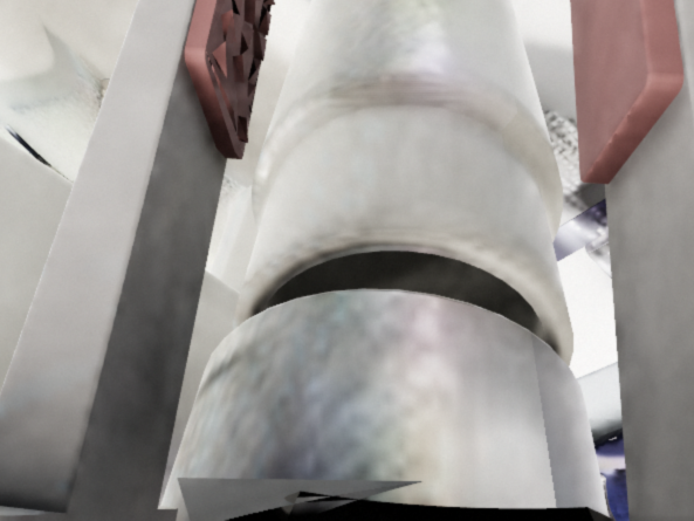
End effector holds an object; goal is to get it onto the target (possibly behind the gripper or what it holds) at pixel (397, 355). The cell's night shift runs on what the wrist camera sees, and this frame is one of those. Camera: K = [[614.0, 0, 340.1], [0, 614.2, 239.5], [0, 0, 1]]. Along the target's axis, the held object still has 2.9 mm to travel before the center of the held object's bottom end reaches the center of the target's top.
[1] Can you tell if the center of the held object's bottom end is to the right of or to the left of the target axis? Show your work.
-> Leading end at (387, 414), target at (397, 355)
Gap along the axis ≈ 2.9 mm
Pushed straight on, it lands at (388, 400)
Its miss has a component of 7.6 px to the left
Scale that way ≈ 6.01 px/mm
Offset = 7.6 / 6.01 = 1.3 mm
=> left

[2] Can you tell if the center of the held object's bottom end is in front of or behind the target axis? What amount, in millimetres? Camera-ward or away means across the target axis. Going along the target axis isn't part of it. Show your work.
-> Leading end at (387, 414), target at (397, 355)
Gap along the axis ≈ 2.9 mm
Pushed straight on, it lands at (388, 400)
Its miss has a component of 45.6 px away from the viewer
Scale that way ≈ 3.54 px/mm
Offset = 45.6 / 3.54 = 12.9 mm
=> 12.9 mm behind

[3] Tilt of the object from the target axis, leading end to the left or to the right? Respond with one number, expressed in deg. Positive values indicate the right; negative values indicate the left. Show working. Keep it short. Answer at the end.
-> Leading end at (387, 414)
10 mm back along its center line: (384, 470)
If it were straight, that would be at (385, 470)
The difference has a component of 0.8 px to the left
At about 6.32 px/mm, that's 0.8 / 6.32 = 0.1 mm
Its tail end leans asin(0.1 / 10) = 1° that way, so its leading end points to the right
=> 1
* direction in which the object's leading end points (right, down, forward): [0.11, -0.67, 0.73]
